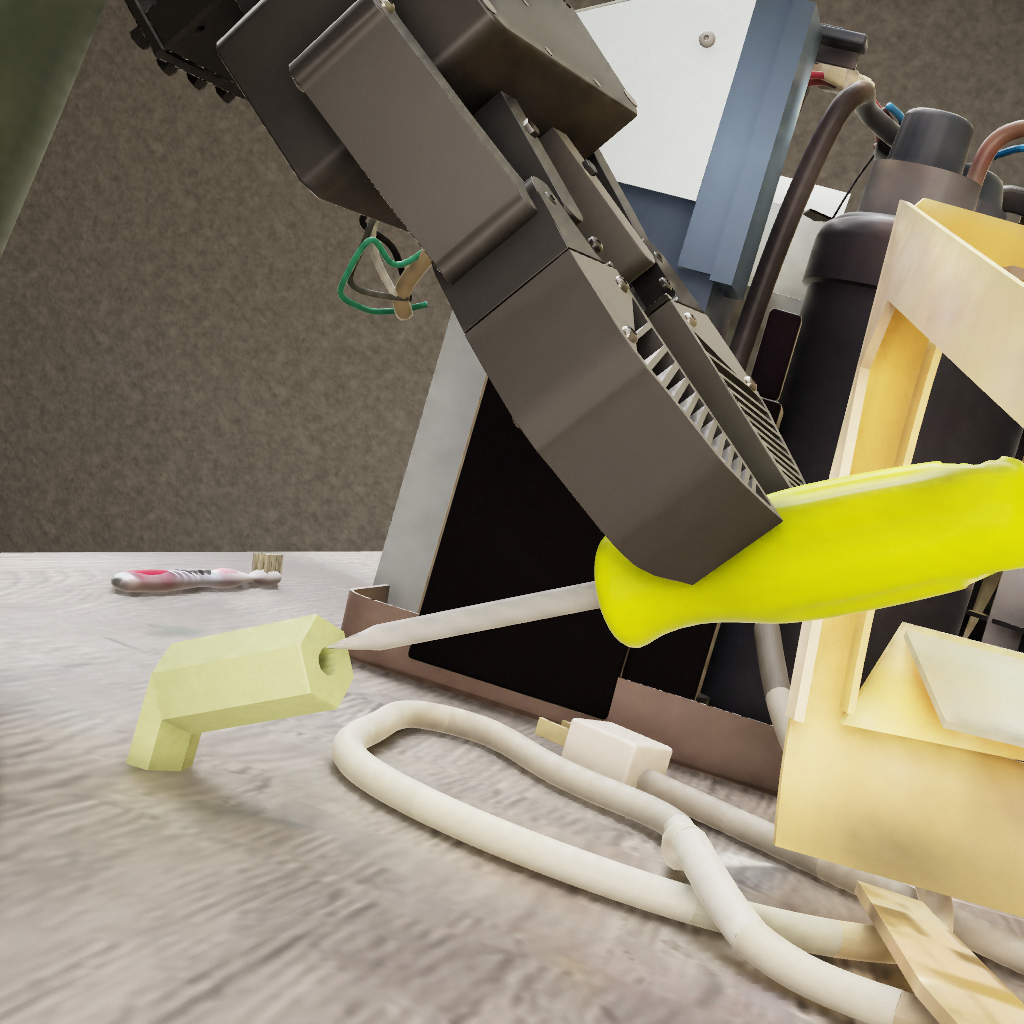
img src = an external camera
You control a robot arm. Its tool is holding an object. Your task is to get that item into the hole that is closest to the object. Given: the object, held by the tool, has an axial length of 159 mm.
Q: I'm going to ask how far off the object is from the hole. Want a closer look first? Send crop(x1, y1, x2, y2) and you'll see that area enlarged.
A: crop(280, 580, 440, 740)
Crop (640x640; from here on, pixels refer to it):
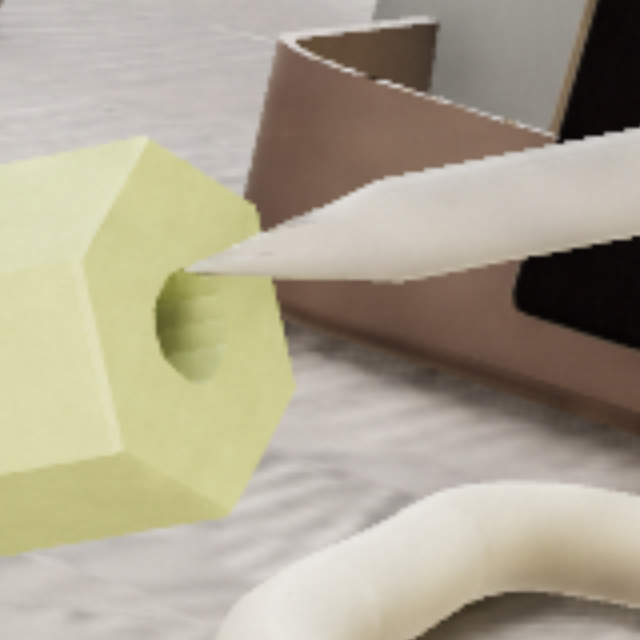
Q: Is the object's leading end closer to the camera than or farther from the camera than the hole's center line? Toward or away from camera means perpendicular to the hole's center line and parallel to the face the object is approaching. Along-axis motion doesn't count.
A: Farther
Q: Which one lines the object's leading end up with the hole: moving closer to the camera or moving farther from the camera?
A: Closer
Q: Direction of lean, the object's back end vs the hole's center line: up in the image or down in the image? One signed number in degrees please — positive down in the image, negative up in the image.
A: -0.3
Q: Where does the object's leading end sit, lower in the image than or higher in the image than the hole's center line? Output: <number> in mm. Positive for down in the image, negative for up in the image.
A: -3
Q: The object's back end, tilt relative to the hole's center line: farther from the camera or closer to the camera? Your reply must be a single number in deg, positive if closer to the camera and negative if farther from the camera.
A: -0.3
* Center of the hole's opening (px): x=191, y=325
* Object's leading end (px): x=210, y=266
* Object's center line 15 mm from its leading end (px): x=435, y=221
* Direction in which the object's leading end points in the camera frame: [-0.88, 0.20, 0.43]
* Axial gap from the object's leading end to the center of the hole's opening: 1 mm
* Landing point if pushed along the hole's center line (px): x=188, y=270
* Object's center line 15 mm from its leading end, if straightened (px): x=435, y=222
